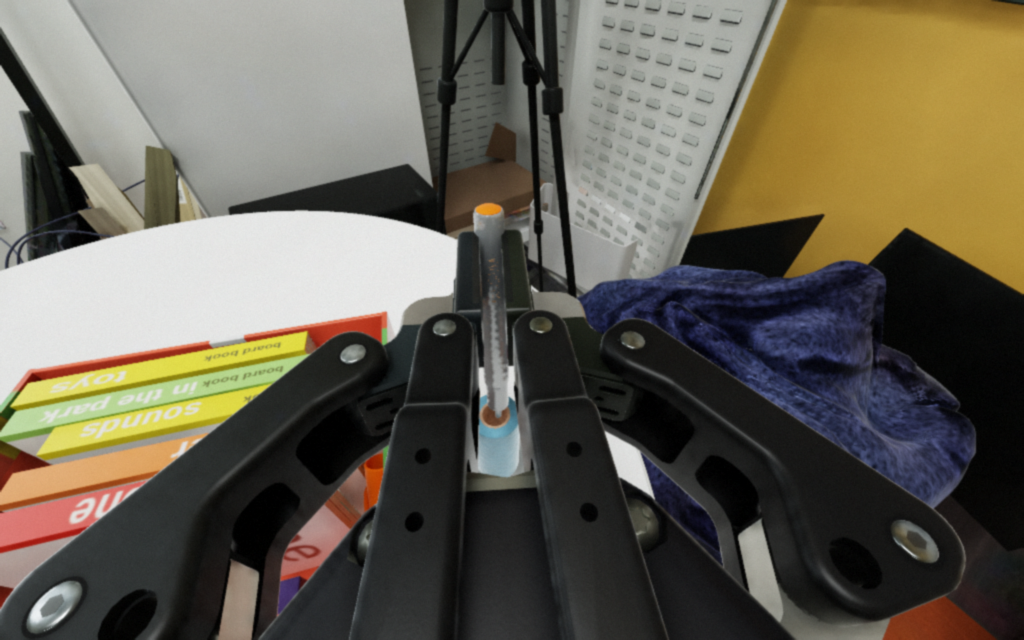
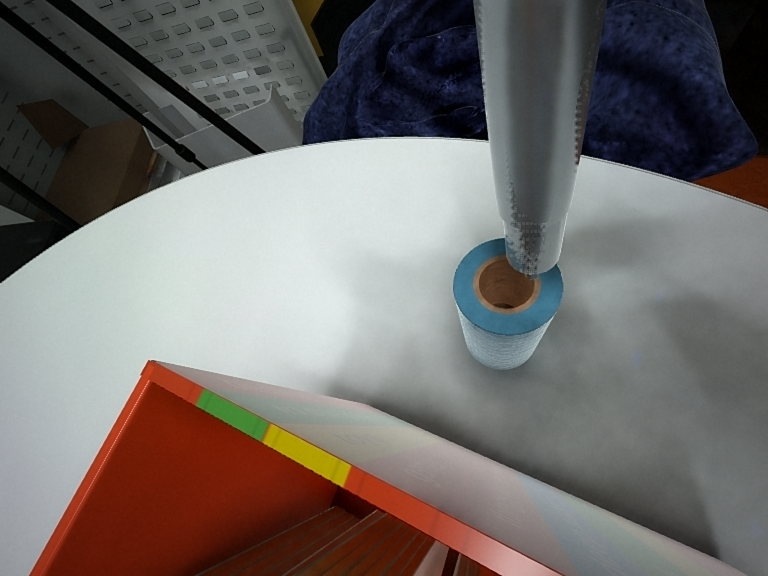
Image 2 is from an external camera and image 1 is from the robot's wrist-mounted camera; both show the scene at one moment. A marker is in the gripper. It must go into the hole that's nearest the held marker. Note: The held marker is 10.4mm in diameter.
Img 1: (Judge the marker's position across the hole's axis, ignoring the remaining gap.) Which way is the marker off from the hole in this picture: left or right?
right
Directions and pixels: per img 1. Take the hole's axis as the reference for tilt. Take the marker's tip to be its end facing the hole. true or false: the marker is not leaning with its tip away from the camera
true
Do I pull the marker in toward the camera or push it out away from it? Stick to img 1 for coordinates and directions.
Push it out away from the camera, 5 mm.
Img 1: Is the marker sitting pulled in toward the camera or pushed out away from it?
Pulled in toward the camera, 5 mm.
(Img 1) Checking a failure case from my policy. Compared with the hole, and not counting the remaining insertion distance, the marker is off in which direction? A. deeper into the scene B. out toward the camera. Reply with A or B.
B
